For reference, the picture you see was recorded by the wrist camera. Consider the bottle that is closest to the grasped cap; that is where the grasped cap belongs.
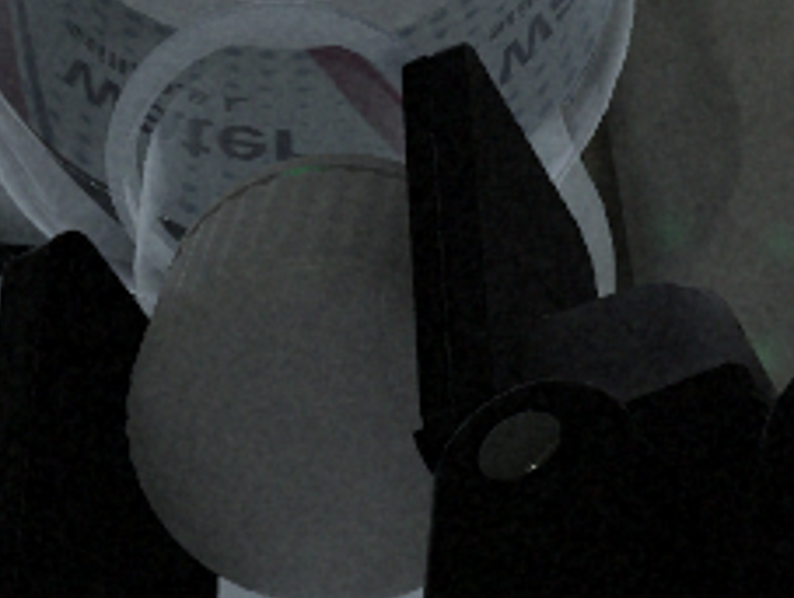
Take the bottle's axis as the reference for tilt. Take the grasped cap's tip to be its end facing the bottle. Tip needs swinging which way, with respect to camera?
Toward the camera.
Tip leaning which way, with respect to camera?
Away from the camera.
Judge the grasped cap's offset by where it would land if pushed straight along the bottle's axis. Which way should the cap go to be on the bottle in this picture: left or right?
left
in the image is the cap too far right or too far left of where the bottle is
too far right
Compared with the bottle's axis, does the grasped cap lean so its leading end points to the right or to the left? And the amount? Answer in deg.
right, 7°
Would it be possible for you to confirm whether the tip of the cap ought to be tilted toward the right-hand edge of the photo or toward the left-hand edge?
It ought to be tilted toward the left-hand edge.
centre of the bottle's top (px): (281, 282)
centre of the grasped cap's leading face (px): (347, 327)
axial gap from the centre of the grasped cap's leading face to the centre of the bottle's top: 5.9 mm
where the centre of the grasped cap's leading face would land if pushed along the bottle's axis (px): (345, 283)
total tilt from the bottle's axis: 12°
